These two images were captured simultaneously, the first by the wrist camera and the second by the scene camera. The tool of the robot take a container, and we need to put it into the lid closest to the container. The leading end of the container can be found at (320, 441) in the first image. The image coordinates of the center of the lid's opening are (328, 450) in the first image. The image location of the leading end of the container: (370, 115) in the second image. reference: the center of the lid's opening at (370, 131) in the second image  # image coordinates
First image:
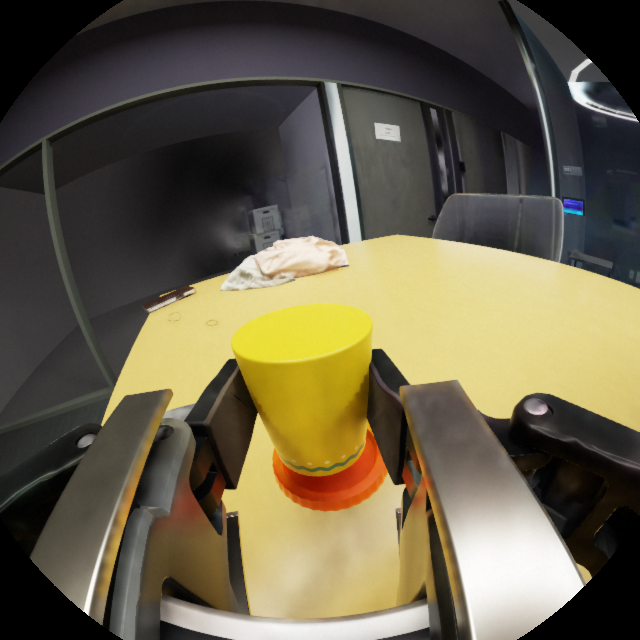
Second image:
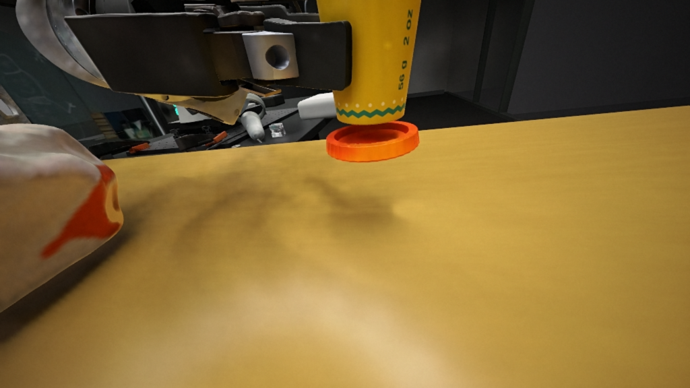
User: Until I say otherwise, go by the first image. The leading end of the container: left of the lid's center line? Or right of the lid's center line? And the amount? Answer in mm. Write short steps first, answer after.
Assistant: Lower end at (320, 441), lid at (328, 450)
Gap along the axis ≈ 7.8 mm
Pushed straight in, it lands at (323, 452)
Its miss has a component of 5.3 px left
Scale that way ≈ 2.45 px/mm
Offset = 5.3 / 2.45 = 2.2 mm
So: 2.2 mm left

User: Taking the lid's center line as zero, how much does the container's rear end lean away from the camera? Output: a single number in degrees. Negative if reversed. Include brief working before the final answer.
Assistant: If it were straight, the container would be seen about 39° from end-on
It's seen about 43° from end-on
Its rear end leans 43 - 39 = 4° away from the camera, so its lower end points toward the camera
So: +4

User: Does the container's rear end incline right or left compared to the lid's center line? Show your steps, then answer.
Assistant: Lower end at (320, 441)
30 mm back along its center line: (309, 379)
If it were straight, that would be at (307, 383)
The difference has a component of 3.3 px right
At about 3.11 px/mm, that's 3.3 / 3.11 = 1.1 mm
Its rear end leans asin(1.1 / 30) = 2° that way, so its lower end points left
So: right
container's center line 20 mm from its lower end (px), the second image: (369, 71)
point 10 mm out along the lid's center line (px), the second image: (369, 111)
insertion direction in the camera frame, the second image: [0.13, 0.85, 0.51]
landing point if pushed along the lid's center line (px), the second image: (370, 130)

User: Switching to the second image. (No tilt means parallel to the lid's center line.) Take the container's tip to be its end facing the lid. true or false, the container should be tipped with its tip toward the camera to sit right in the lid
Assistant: true

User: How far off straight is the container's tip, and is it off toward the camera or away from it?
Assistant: 3°, away from the camera
